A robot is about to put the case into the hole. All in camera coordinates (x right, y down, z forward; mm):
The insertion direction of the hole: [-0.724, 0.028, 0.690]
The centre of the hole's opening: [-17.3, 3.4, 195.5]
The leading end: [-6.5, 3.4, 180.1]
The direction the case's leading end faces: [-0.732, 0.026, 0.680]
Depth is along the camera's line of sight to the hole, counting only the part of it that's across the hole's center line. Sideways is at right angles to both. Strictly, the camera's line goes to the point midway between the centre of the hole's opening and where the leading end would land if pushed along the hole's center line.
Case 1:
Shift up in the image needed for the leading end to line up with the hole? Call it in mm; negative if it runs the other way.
+0.4
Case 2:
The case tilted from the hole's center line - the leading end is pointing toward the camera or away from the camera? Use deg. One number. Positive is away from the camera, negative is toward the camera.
-1
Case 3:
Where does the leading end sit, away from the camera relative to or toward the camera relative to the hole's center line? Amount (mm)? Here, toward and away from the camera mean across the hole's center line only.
toward, 3.8 mm
